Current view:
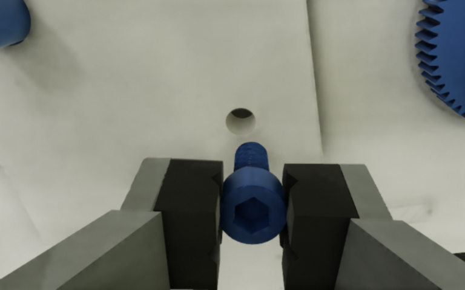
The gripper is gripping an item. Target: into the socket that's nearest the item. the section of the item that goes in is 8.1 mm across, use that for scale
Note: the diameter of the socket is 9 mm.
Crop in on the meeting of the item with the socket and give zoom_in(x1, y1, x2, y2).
zoom_in(160, 70, 370, 280)
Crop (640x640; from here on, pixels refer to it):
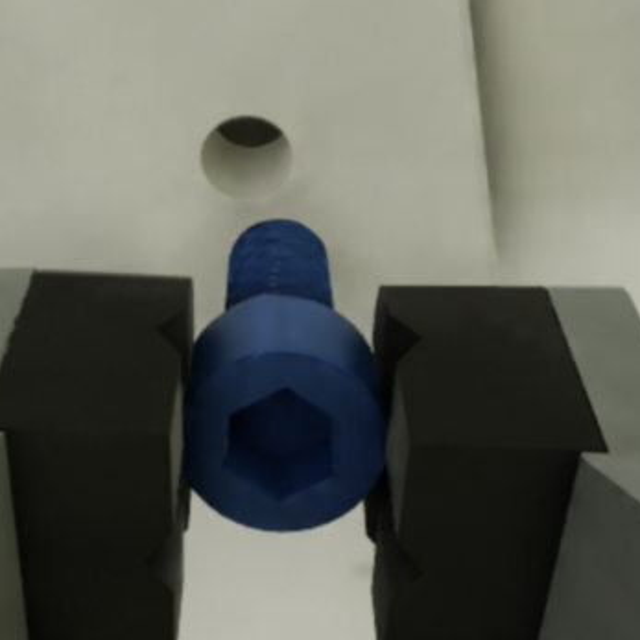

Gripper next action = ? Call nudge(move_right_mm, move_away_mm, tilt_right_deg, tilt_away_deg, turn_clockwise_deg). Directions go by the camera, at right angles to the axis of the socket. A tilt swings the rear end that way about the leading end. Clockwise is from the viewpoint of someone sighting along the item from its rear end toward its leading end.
nudge(-3.3, 0.3, -1, 6, 0)

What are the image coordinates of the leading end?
(278, 261)

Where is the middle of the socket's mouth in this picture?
(246, 159)

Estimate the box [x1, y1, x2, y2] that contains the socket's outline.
[201, 117, 292, 200]

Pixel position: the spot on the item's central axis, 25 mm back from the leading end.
(281, 419)

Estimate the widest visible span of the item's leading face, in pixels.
99 px

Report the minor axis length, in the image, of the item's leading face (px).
90 px

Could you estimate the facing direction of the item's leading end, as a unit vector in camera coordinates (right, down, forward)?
[0.04, -0.36, 0.93]

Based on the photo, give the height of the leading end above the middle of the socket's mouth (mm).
21 mm

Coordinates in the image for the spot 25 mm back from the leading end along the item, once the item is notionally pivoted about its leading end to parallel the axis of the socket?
(274, 455)

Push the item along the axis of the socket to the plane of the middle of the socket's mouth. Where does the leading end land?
(280, 158)
